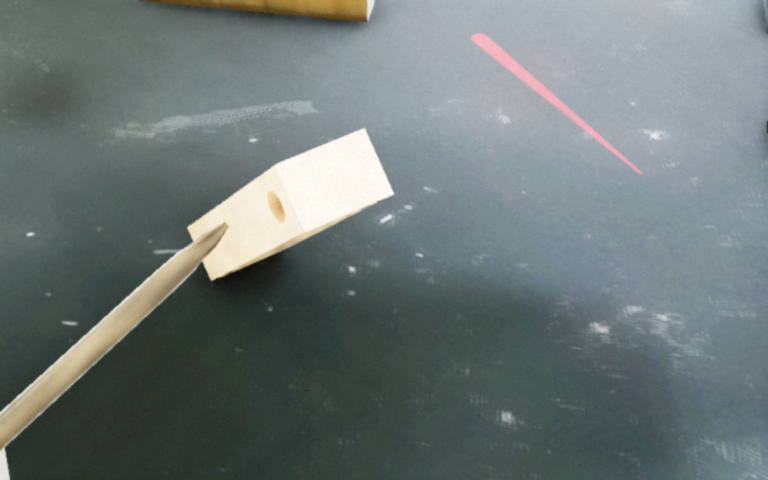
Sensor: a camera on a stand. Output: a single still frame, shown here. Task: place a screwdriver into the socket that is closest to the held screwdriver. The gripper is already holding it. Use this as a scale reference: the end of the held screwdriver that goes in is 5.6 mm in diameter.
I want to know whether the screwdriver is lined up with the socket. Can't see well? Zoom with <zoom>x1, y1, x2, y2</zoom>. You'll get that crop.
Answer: <zoom>110, 100, 310, 300</zoom>
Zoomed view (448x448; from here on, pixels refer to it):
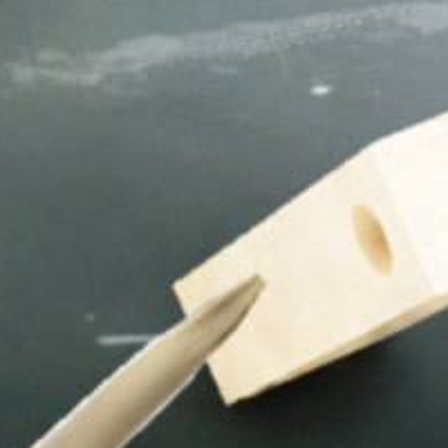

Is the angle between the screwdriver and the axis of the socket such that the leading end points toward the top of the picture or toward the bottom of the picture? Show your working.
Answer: Leading end at (261, 278)
10 mm back along its center line: (192, 341)
If it were straight, that would be at (175, 314)
The difference has a component of 31.6 px toward the bottom of the picture
At about 9.83 px/mm, that's 31.6 / 9.83 = 3.2 mm
Its tail end leans asin(3.2 / 10) = 19° that way, so its leading end points toward the top of the picture
Final answer: Up

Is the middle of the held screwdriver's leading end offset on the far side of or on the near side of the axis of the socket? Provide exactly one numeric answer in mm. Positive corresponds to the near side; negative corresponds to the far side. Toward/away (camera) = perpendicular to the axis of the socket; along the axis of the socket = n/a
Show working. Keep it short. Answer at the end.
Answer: Leading end at (261, 278), socket at (372, 239)
Gap along the axis ≈ 12.7 mm
Pushed straight in, it lands at (368, 233)
Its miss has a component of 0.6 px to the far side
Scale that way ≈ 3.34 px/mm
Offset = 0.6 / 3.34 = 0.2 mm
Final answer: -0.2

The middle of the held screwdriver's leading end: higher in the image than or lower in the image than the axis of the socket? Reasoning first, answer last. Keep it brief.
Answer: Leading end at (261, 278), socket at (372, 239)
Gap along the axis ≈ 12.7 mm
Pushed straight in, it lands at (368, 233)
Its miss has a component of 7.4 px toward the top of the picture
Scale that way ≈ 9.55 px/mm
Offset = 7.4 / 9.55 = 0.8 mm
Final answer: Higher
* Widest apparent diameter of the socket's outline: 80 px
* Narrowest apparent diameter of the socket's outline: 28 px
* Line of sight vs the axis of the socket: 70 degrees
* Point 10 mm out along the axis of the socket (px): (288, 275)
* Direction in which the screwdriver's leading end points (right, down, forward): [0.67, -0.65, 0.36]
